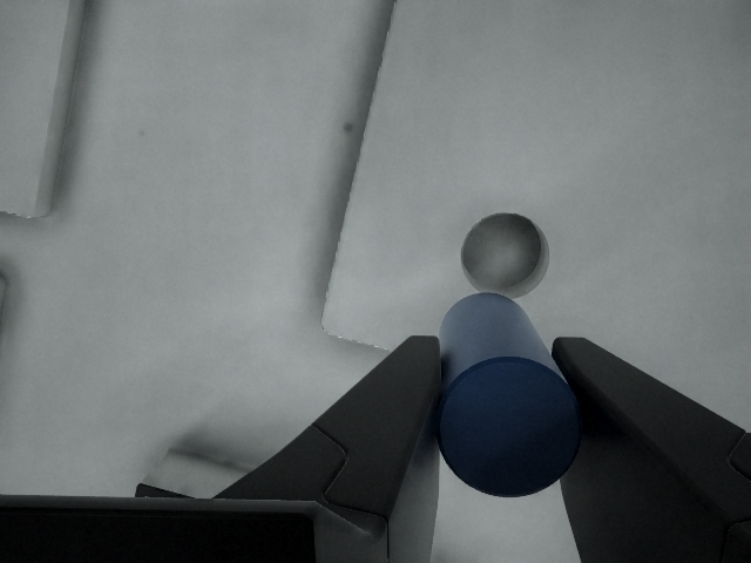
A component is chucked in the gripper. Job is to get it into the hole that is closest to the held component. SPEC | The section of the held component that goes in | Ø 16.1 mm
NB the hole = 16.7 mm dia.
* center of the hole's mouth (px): (504, 256)
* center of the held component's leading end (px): (486, 338)
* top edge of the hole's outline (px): (506, 212)
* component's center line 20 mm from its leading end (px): (492, 365)
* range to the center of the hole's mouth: 15.9 cm
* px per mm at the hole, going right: 5.2
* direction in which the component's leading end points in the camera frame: [0.09, -0.13, 0.99]
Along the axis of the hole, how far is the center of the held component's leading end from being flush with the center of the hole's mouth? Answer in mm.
Can't tell exactly from nearly end-on: roughly 17 to 34 mm. A side view would help.
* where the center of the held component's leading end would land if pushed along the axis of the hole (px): (480, 314)
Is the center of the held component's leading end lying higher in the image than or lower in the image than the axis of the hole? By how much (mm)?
11 mm lower
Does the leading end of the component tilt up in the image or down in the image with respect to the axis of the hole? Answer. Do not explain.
down
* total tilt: 2 degrees
